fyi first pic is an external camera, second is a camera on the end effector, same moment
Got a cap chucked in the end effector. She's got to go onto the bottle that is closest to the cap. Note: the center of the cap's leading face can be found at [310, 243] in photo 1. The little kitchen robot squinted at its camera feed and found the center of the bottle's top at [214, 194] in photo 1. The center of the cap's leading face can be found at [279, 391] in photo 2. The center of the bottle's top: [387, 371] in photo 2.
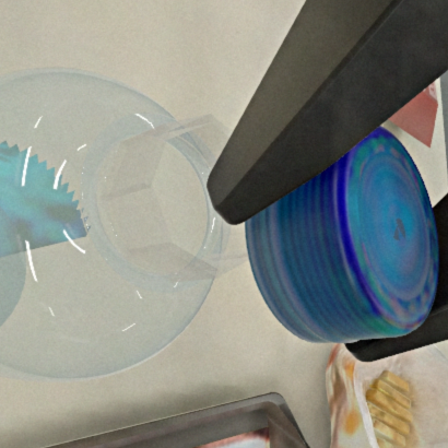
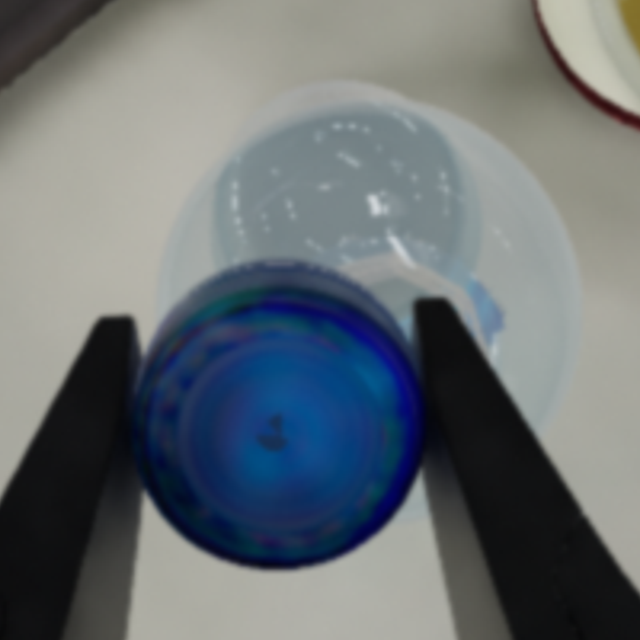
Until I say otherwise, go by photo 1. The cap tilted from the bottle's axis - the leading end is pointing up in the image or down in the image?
down
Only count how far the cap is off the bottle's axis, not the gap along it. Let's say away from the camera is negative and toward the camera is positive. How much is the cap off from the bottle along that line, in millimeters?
-7.9 mm
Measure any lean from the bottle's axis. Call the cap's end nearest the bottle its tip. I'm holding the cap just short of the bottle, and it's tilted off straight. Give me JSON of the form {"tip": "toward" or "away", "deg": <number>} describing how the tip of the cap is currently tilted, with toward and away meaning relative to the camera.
{"tip": "toward", "deg": 2}
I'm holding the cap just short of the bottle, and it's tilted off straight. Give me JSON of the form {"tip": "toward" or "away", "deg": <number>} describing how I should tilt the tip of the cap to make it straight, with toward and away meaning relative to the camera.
{"tip": "away", "deg": 2}
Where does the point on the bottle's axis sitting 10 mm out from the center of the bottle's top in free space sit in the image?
[258, 182]
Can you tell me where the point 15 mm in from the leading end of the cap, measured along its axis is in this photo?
[393, 226]
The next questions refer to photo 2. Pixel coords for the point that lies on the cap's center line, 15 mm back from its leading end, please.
[280, 434]
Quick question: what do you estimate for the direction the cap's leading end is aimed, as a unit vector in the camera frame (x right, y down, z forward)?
[-0.06, -0.16, 0.99]
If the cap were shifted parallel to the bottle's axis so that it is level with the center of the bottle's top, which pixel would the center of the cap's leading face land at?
[280, 368]
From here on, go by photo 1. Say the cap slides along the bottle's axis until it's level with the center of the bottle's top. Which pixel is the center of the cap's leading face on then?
[258, 250]
